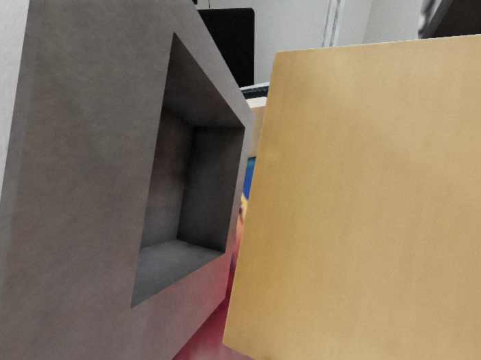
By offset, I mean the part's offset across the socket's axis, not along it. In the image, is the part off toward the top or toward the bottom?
Bottom

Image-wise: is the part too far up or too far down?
Too far down

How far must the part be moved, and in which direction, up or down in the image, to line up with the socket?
2.8 mm up

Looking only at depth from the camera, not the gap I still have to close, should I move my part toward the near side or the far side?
Toward the near side.

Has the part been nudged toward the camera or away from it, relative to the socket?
Away from it

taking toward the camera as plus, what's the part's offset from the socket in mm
-3.7 mm
